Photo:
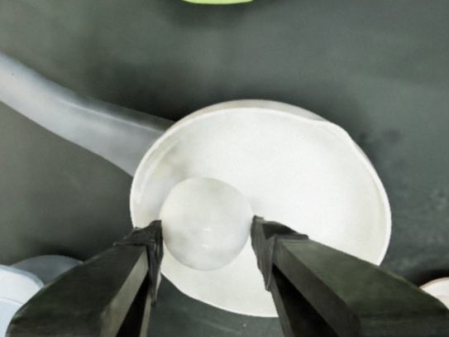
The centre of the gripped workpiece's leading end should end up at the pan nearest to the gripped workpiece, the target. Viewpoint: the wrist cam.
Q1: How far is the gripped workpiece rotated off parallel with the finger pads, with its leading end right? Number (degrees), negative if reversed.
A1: +12
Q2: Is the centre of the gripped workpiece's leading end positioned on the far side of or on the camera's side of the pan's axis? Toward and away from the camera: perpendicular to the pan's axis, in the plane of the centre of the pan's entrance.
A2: camera's side
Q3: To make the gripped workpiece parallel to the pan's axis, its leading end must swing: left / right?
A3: right
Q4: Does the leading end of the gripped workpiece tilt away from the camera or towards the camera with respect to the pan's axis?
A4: towards
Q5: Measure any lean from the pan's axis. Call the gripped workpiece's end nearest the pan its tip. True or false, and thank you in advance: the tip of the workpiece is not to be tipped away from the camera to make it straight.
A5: False
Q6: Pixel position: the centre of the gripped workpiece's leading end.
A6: (208, 211)
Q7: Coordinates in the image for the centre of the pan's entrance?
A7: (247, 229)
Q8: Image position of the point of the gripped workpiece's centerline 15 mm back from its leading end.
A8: (201, 236)
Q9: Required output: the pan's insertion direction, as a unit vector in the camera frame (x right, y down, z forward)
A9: [0.26, -0.48, 0.84]
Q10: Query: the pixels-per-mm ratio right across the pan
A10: 2.2
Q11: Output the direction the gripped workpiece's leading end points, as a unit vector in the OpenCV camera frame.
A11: [0.24, -0.56, 0.79]
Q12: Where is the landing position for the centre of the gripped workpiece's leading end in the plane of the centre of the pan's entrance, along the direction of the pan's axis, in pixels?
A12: (211, 202)
